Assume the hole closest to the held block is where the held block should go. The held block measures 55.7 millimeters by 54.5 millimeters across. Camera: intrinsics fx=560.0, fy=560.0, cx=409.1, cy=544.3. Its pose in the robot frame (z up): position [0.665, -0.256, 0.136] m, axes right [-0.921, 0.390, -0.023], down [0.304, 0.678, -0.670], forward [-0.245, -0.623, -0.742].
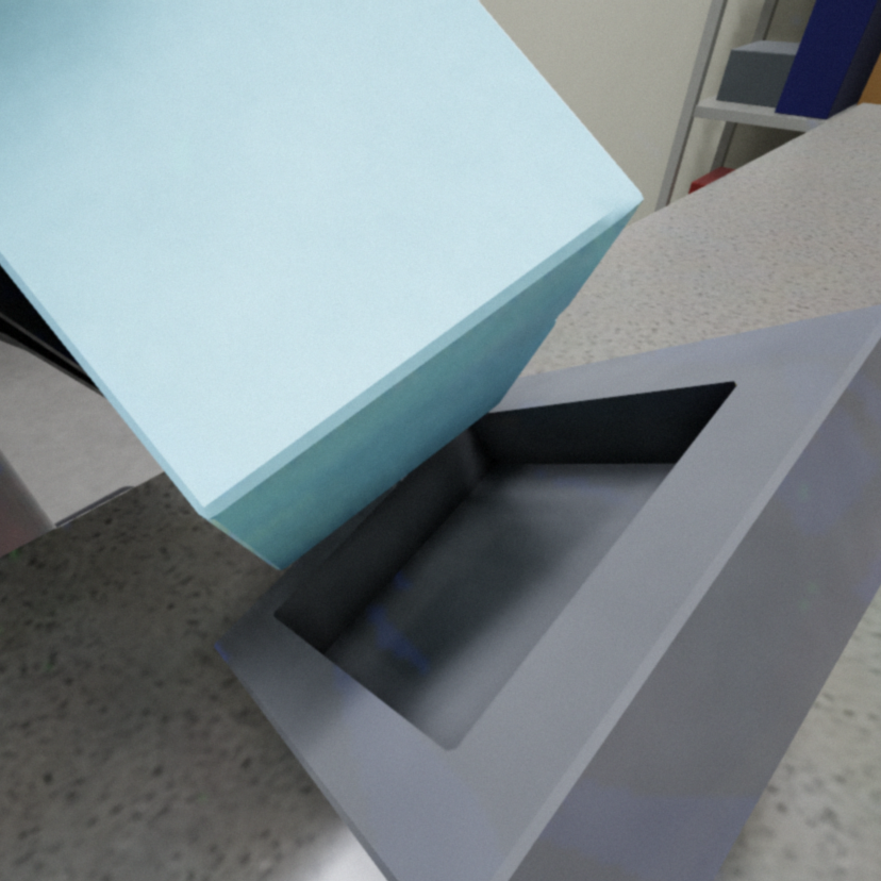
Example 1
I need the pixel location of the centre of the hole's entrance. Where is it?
(460, 520)

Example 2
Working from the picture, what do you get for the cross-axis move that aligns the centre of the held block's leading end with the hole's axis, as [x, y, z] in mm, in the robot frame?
[0.9, -2.1, -1.6]

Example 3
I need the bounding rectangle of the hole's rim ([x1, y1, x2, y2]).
[271, 380, 741, 754]

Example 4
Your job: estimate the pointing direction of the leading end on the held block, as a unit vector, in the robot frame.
[-0.34, 0.79, -0.51]

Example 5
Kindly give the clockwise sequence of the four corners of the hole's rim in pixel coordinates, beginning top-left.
(464, 416), (741, 380), (450, 754), (271, 615)

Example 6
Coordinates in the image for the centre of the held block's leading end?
(412, 438)

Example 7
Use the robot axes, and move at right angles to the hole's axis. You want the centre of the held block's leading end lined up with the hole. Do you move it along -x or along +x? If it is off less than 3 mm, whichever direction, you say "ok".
ok

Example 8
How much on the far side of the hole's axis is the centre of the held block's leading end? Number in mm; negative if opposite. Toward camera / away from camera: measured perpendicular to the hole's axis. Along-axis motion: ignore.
-2.3

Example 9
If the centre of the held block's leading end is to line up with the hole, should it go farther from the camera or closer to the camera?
Farther

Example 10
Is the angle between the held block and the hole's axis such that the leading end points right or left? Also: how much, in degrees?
3° right

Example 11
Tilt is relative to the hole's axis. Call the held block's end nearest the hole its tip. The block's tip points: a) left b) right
b

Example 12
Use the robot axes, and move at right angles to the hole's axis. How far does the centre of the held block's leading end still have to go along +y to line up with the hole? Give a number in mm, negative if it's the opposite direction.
-2.1

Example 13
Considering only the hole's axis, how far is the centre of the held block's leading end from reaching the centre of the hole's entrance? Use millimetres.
16.3 mm

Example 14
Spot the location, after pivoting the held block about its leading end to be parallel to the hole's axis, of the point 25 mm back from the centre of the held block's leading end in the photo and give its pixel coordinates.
(296, 279)

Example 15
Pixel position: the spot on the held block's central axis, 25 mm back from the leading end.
(302, 303)

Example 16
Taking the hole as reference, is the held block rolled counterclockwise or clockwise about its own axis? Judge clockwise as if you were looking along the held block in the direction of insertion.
Clockwise

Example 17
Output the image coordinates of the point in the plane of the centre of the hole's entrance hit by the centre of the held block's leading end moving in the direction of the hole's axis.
(472, 520)

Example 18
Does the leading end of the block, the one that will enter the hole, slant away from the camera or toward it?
toward

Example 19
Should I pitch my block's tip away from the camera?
Yes.
